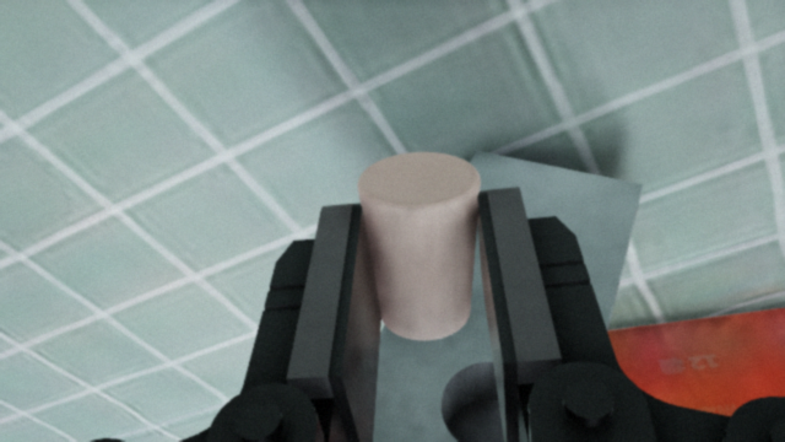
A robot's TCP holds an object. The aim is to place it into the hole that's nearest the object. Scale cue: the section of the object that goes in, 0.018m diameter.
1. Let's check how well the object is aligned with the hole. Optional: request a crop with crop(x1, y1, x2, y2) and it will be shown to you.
crop(170, 2, 610, 442)
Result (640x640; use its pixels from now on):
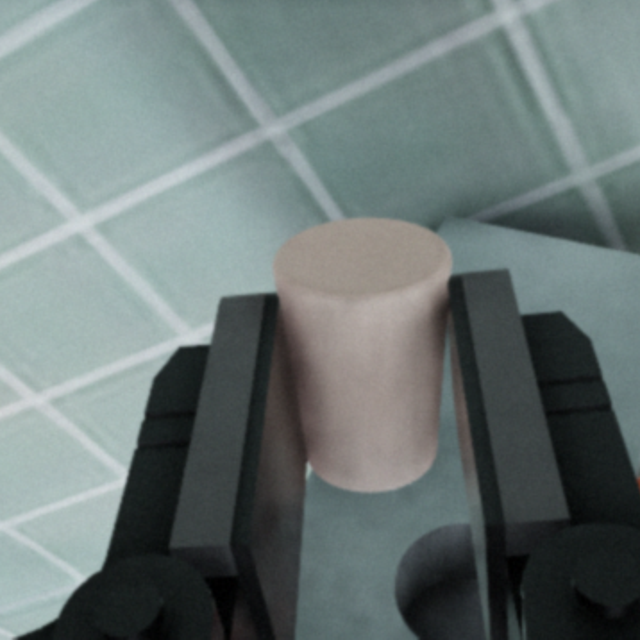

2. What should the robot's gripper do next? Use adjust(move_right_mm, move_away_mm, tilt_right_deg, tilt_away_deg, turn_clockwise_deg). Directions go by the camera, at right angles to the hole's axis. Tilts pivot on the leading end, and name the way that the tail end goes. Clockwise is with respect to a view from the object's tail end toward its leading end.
adjust(12.7, -0.5, 0, -14, 0)
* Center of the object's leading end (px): (371, 451)
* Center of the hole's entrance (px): (469, 587)
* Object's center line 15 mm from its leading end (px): (366, 347)
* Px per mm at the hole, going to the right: 7.1
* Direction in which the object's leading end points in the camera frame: [0.06, 0.86, 0.51]
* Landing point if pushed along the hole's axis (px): (380, 582)
